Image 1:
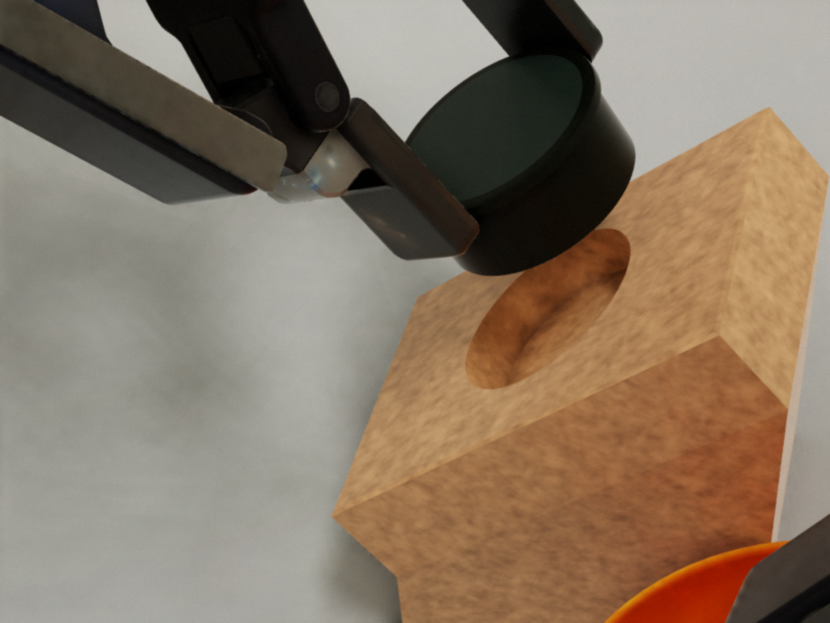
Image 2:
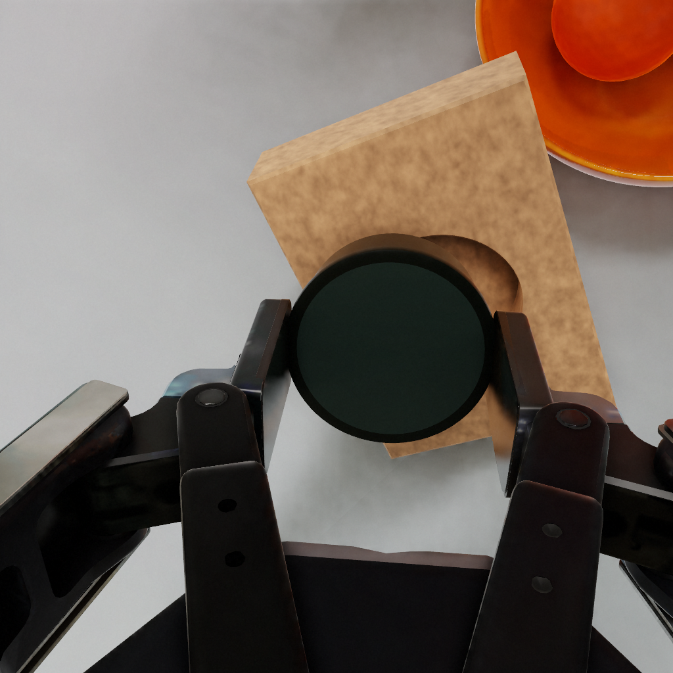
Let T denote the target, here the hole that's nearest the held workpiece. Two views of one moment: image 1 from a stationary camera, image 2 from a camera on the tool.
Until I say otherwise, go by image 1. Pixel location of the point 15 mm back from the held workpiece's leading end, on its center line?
(503, 145)
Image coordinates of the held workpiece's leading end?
(540, 197)
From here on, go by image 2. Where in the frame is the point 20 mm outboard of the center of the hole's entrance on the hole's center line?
(440, 351)
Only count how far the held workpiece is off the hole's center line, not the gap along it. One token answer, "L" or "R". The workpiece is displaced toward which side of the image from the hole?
L
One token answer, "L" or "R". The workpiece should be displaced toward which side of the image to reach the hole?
R
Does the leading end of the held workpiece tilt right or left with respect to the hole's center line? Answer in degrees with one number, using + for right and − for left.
-1.0
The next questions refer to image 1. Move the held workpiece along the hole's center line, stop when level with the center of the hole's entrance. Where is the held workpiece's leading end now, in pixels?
(598, 258)
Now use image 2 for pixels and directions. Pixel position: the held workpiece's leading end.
(391, 319)
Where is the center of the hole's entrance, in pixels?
(439, 307)
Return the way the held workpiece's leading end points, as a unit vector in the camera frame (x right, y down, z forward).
[0.10, -0.38, 0.92]
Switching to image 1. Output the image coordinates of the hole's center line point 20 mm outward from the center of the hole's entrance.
(483, 243)
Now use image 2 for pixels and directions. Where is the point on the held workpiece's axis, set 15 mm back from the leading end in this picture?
(390, 343)
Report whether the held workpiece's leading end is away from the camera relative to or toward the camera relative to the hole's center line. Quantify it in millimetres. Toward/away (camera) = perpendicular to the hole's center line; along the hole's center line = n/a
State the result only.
8 mm toward
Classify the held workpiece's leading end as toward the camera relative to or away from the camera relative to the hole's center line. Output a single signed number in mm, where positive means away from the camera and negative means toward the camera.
-8
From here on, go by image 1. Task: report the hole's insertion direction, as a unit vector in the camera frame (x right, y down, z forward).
[0.66, 0.66, 0.36]
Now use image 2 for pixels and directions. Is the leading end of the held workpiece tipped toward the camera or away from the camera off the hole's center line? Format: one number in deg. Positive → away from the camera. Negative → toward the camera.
12.7
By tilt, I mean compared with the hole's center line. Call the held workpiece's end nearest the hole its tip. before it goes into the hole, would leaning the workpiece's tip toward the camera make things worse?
no
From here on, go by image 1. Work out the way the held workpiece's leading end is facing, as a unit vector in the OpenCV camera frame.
[0.53, 0.65, 0.54]
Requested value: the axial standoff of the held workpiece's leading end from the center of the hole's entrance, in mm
19
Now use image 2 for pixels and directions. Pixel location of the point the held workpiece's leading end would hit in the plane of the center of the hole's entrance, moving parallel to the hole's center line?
(394, 280)
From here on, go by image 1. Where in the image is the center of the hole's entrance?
(546, 307)
